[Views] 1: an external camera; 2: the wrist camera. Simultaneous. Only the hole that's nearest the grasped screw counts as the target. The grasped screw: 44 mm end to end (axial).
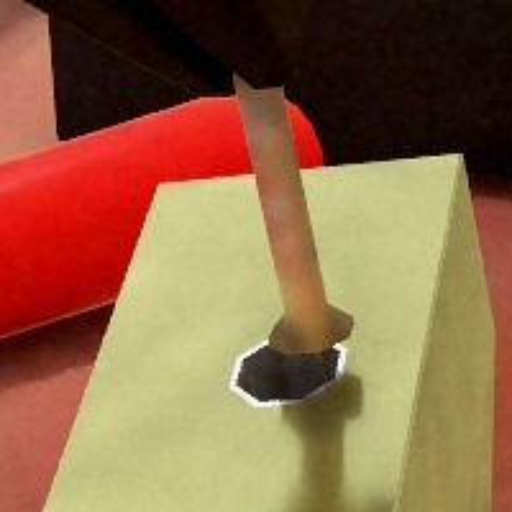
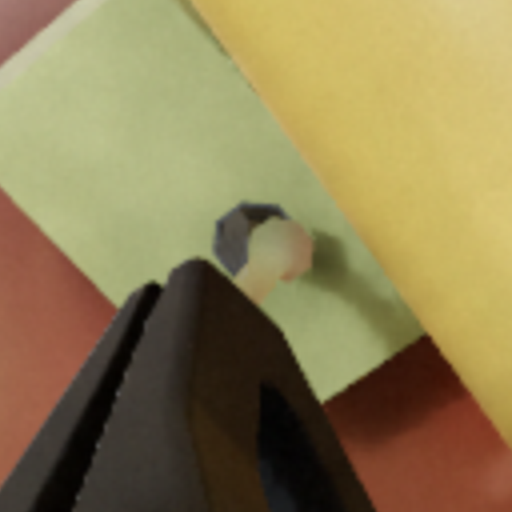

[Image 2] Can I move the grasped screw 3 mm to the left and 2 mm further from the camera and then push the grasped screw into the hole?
No. Swing the grasped screw's back end 11° to the right and 7° further from the camera, pivoting on its leading end. Then make that move, and slide it straight in.
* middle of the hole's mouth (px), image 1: [288, 368]
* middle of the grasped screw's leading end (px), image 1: [313, 344]
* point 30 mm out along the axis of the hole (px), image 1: [212, 83]
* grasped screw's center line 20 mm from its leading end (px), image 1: [268, 132]
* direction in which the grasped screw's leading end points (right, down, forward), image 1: [0.21, 0.85, 0.49]
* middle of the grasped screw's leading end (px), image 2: [283, 246]
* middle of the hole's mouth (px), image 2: [257, 242]
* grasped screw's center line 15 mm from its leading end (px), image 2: [250, 286]
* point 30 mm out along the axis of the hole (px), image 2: [234, 371]
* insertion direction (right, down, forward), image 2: [0.14, -0.39, 0.91]
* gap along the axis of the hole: 3 mm
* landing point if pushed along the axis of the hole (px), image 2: [284, 234]
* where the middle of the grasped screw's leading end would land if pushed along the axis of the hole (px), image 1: [321, 373]
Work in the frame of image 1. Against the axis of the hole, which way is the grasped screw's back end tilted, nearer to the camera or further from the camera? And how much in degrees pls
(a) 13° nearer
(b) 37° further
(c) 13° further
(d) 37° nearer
c
